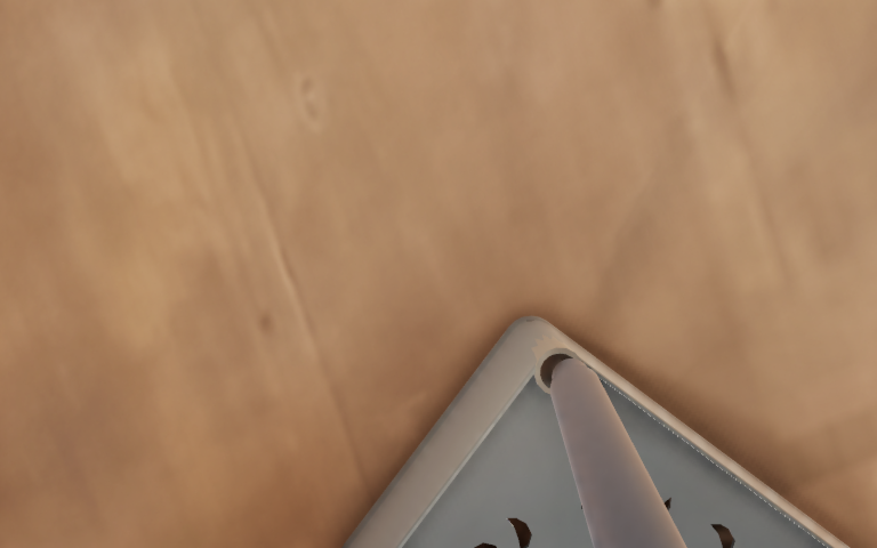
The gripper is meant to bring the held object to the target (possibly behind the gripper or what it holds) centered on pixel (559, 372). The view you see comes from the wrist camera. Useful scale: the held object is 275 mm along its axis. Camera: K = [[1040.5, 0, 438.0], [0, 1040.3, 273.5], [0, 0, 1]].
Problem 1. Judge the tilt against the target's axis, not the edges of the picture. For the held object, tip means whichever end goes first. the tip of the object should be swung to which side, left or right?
left
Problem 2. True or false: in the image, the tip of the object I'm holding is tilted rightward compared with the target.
True
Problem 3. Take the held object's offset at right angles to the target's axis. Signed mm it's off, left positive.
-2.5 mm
